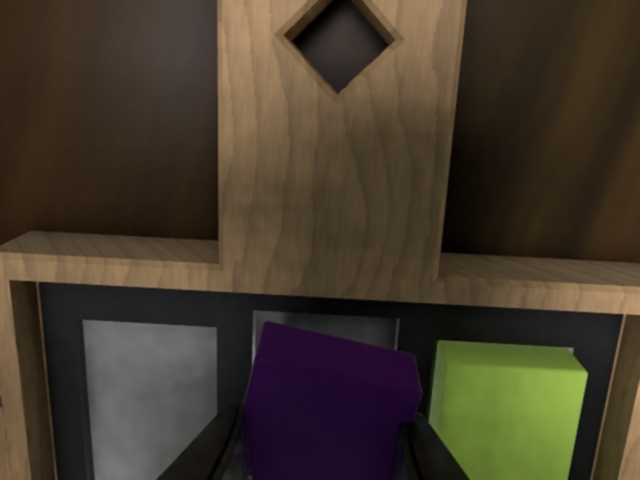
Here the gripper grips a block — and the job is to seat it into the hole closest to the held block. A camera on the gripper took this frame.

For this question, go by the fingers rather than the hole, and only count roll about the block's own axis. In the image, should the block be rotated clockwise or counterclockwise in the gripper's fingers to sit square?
counterclockwise
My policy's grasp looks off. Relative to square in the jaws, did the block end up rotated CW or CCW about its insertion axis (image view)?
CW
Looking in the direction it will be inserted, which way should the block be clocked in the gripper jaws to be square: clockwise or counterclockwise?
Counterclockwise
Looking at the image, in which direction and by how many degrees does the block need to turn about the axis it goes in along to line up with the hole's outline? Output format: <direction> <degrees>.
counterclockwise 12
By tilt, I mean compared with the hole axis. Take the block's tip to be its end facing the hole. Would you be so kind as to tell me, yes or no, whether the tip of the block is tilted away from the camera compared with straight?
No
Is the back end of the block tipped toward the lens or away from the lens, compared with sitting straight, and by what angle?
Away from the lens, 8°
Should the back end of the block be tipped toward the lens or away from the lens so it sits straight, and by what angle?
Toward the lens, 8°
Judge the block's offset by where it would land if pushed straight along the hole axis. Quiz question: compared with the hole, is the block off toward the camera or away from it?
Toward it
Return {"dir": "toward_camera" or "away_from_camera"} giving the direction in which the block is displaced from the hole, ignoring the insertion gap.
{"dir": "toward_camera"}
